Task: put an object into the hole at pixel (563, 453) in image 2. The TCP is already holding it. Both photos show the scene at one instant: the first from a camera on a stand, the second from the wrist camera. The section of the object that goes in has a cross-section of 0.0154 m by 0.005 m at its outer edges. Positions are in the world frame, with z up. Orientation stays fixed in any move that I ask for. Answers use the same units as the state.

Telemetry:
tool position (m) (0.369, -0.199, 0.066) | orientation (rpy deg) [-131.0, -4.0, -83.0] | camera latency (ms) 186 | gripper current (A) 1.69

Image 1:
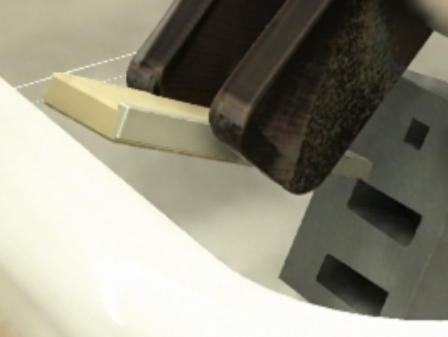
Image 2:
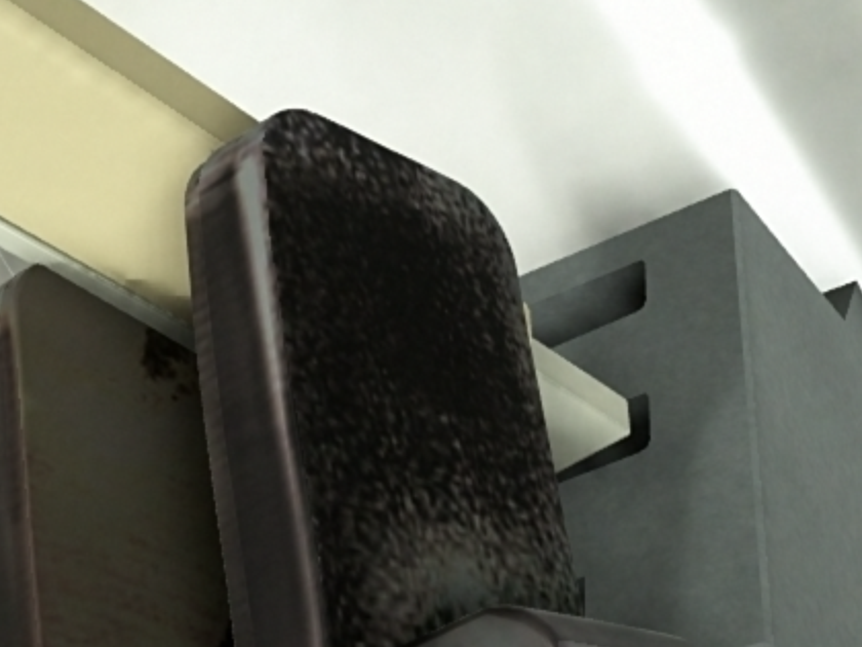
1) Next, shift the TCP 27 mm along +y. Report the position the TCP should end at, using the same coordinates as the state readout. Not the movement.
(0.369, -0.172, 0.066)
